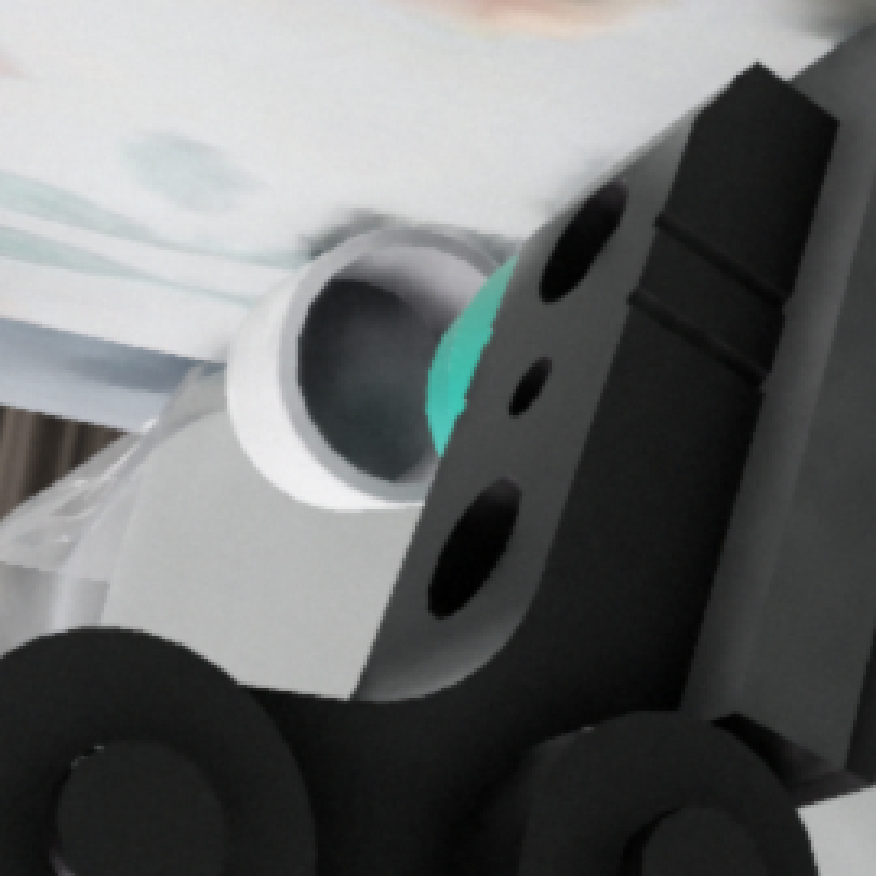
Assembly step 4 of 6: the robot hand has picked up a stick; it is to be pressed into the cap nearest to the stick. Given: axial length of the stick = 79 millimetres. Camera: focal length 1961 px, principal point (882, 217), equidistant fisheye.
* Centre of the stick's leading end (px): (537, 403)
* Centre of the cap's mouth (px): (413, 364)
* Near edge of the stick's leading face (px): (429, 433)
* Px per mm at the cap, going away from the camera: 11.0
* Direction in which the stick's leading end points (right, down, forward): [-0.57, 0.16, 0.81]
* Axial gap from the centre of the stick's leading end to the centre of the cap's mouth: 14.4 mm
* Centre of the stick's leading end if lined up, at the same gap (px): (463, 348)
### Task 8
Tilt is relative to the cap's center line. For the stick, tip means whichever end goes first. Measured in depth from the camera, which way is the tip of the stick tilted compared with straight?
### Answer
Toward the camera
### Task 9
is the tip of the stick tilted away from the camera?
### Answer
no
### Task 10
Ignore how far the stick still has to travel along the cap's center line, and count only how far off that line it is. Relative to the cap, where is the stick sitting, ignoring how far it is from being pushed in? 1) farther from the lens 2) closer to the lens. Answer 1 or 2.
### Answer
1
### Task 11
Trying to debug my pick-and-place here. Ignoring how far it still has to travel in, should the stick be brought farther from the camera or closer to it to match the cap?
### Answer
Closer
